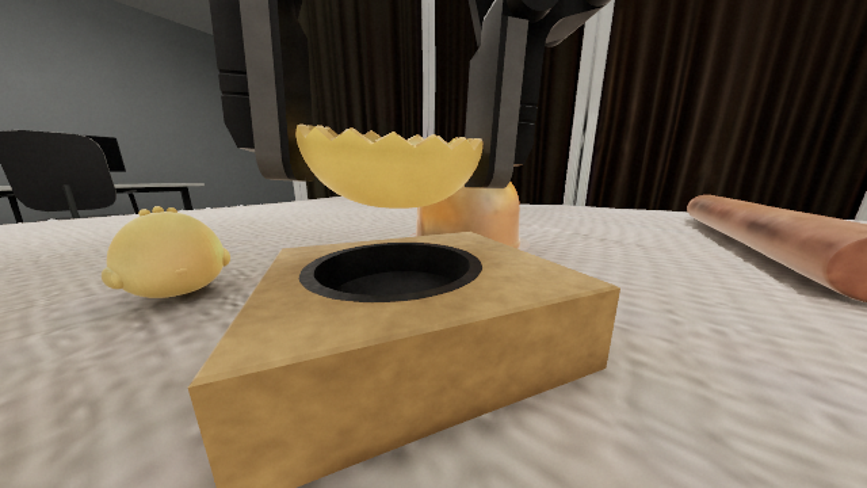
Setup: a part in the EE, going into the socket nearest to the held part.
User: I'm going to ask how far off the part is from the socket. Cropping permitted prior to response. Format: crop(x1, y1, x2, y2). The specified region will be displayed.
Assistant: crop(230, 70, 530, 370)
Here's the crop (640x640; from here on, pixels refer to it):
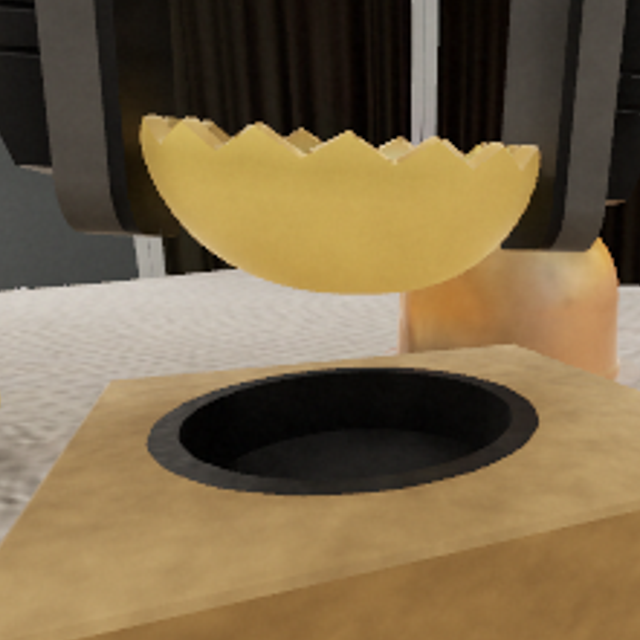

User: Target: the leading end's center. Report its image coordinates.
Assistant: (349, 279)

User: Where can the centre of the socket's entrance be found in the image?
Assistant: (351, 410)

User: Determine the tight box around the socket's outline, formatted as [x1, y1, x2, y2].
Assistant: [179, 371, 512, 479]

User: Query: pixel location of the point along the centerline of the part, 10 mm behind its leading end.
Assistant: (350, 203)

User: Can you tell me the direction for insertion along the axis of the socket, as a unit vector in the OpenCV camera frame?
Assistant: [0.01, 0.97, 0.25]

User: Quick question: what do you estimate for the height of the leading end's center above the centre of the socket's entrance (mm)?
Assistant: 19

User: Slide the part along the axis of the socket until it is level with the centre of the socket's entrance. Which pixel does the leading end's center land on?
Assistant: (355, 409)

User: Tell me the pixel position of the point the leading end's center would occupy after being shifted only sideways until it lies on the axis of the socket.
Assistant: (345, 279)

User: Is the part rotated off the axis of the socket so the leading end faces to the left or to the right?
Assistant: left

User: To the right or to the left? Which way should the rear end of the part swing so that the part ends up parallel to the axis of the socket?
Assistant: left

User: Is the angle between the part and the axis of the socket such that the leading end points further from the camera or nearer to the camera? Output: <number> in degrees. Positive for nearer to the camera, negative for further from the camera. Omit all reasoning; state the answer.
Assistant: -8.9

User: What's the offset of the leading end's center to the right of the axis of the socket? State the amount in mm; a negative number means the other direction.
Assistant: 0

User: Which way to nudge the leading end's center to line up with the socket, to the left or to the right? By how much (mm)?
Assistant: 0 mm

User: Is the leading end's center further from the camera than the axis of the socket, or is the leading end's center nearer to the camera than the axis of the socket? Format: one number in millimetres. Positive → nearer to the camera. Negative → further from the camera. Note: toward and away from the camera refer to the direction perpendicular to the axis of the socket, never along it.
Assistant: -1
